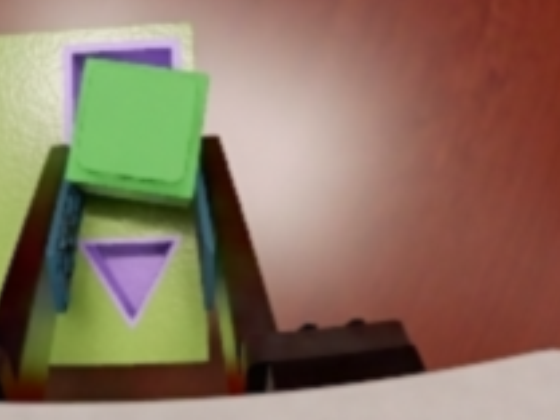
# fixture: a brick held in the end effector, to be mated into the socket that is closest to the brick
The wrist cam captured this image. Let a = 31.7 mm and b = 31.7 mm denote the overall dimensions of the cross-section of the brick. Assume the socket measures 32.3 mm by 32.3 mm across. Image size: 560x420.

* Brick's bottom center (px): (144, 149)
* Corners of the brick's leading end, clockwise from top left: (102, 93), (202, 107), (187, 207), (85, 192)
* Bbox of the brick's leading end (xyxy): [85, 93, 202, 207]
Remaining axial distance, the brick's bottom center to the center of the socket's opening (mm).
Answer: Unclear from nearly end-on: roughly 0 to 10 mm. A look from the side would help.
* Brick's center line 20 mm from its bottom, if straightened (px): (141, 139)
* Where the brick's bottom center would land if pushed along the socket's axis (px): (144, 150)
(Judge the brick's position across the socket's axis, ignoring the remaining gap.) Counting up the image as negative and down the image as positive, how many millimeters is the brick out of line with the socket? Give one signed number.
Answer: +16.6 mm
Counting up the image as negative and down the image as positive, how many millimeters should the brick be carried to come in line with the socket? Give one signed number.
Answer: -16.6 mm
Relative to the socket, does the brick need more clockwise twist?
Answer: No.
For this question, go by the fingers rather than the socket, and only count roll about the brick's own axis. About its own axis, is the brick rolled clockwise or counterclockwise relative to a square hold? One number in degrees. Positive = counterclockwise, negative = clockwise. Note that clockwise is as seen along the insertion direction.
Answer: -12
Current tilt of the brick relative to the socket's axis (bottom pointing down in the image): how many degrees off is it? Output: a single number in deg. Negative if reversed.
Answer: 1
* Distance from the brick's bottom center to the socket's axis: 17.8 mm
